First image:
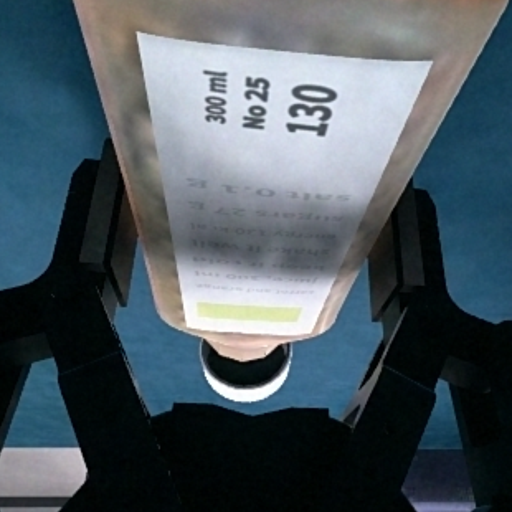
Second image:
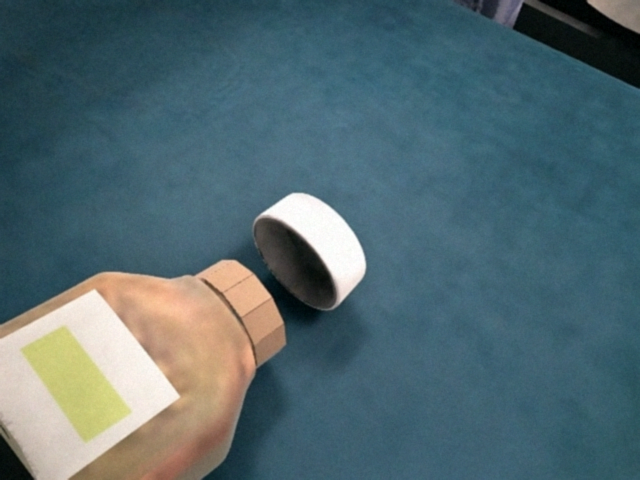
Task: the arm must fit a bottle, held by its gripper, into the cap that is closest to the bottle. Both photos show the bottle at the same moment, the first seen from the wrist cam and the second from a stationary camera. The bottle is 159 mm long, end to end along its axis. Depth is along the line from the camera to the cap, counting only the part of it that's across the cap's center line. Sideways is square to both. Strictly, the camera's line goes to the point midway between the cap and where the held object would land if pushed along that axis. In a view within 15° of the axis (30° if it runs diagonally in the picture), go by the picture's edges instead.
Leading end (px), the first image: [244, 320]
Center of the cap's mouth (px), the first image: [245, 347]
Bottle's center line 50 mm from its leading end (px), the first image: [251, 263]
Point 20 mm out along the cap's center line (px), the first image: [244, 325]
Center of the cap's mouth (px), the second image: [293, 265]
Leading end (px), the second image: [250, 306]
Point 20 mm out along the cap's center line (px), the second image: [251, 301]
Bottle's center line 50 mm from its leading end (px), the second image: [109, 399]
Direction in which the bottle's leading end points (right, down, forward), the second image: [0.71, -0.44, 0.55]
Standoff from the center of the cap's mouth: 20.9 mm
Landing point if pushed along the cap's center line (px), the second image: [293, 268]
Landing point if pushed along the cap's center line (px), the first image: [245, 343]

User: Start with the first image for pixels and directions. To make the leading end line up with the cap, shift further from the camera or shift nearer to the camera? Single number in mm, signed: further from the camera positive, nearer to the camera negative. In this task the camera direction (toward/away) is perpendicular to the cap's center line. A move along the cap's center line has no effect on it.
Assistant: -1.8

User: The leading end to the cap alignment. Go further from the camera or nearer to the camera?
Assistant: Nearer

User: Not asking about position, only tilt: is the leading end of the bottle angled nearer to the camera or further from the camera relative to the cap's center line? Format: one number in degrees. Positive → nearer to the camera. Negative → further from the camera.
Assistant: -9

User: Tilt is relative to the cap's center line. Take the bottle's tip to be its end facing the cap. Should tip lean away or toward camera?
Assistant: toward

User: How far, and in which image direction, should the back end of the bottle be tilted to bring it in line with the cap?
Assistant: 4° to the left
